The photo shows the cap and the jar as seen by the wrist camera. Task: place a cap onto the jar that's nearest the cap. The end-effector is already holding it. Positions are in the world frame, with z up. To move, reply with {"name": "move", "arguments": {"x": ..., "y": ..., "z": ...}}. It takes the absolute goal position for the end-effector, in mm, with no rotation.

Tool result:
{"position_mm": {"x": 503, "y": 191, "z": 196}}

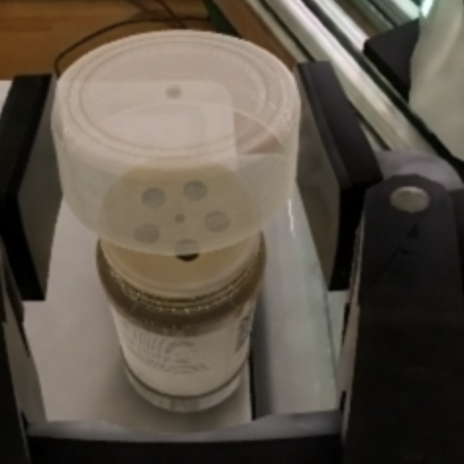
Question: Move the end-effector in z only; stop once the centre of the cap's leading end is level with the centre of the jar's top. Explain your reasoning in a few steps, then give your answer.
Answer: Now at {"x": 503, "y": 191, "z": 196}
Move by {"x": 0, "y": 0, "z": -38}
x: 503 + 0 = 503
y: 191 + 0 = 191
z: 196 - 38 = 158
Answer: {"name": "move", "arguments": {"x": 503, "y": 191, "z": 158}}
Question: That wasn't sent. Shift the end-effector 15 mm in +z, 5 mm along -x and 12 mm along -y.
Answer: {"name": "move", "arguments": {"x": 498, "y": 179, "z": 211}}
